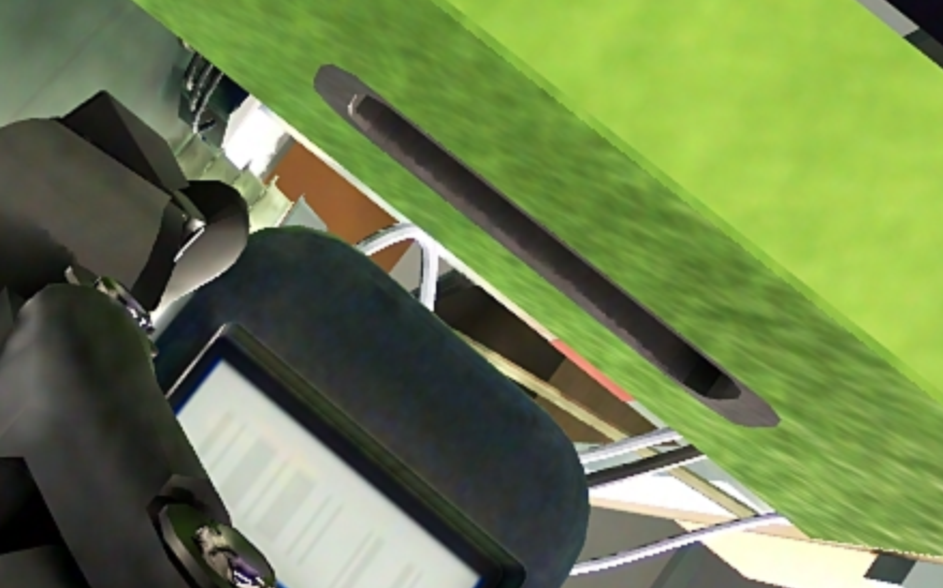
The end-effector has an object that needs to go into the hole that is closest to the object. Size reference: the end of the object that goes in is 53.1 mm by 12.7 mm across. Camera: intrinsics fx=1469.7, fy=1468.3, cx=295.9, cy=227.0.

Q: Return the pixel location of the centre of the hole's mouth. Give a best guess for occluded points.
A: [539, 249]
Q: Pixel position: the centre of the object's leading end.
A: [449, 333]
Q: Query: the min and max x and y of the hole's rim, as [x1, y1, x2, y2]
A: [343, 85, 754, 401]
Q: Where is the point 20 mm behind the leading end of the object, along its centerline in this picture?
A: [343, 473]
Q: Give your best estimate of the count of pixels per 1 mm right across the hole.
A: 8.7
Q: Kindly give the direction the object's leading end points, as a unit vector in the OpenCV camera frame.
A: [0.61, -0.75, 0.26]
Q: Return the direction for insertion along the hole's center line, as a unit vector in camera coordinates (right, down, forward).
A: [0.61, -0.77, 0.18]
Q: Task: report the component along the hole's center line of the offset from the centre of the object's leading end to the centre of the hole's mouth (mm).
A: 14.7
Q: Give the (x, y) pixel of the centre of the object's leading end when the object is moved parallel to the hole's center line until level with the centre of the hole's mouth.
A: [525, 234]
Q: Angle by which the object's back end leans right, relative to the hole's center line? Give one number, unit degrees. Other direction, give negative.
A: 0.3
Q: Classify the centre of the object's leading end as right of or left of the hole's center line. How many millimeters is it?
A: 2.4 mm left
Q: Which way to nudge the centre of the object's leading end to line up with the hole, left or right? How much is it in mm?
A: 2.4 mm right
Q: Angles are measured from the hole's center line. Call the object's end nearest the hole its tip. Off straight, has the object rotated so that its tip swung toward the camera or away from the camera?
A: Away from the camera
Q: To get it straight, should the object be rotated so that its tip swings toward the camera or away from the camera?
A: Toward the camera
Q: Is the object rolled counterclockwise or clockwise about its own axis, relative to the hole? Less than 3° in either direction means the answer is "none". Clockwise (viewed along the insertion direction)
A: clockwise
